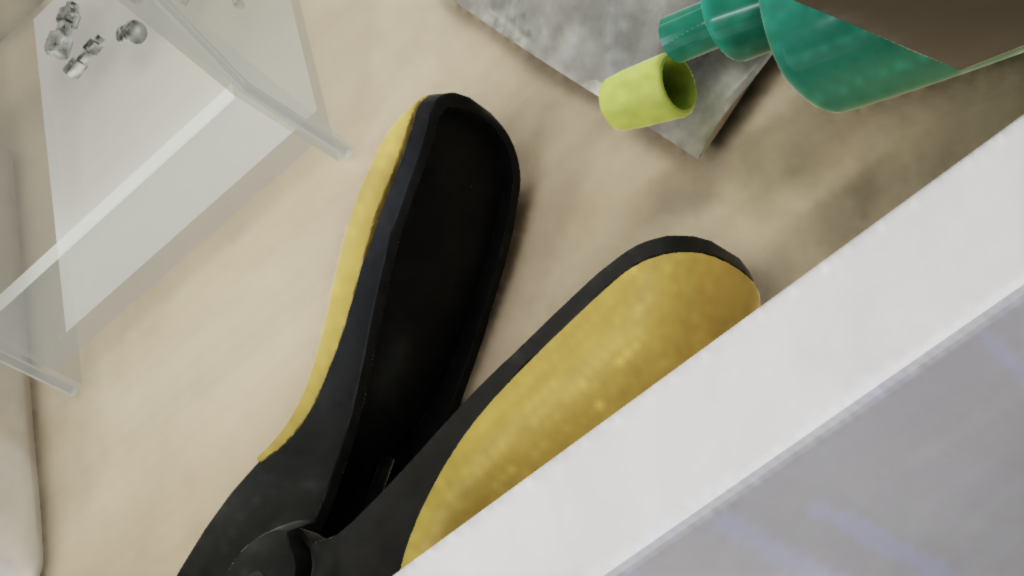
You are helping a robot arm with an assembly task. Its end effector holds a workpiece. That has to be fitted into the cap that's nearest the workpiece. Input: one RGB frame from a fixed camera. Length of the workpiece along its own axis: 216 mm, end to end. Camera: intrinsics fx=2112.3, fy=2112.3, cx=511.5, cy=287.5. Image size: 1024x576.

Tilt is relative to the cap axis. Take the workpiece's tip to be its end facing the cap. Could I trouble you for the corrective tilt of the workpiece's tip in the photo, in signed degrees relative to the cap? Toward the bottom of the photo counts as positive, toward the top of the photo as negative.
-3°
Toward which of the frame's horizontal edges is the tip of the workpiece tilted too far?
Toward the bottom edge
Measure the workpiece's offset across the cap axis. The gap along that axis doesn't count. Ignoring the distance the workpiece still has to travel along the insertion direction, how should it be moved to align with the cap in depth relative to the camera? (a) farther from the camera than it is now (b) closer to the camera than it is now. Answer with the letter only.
a
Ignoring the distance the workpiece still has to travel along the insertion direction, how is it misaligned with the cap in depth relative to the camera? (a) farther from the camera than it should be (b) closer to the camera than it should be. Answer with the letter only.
b
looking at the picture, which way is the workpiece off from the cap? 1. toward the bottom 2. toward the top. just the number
2
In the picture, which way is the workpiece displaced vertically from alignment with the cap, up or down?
Up
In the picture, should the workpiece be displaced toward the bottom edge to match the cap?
Yes
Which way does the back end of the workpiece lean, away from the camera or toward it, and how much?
Away from the camera, 2 degrees.
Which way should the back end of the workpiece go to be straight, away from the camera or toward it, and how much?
Toward the camera, 2 degrees.
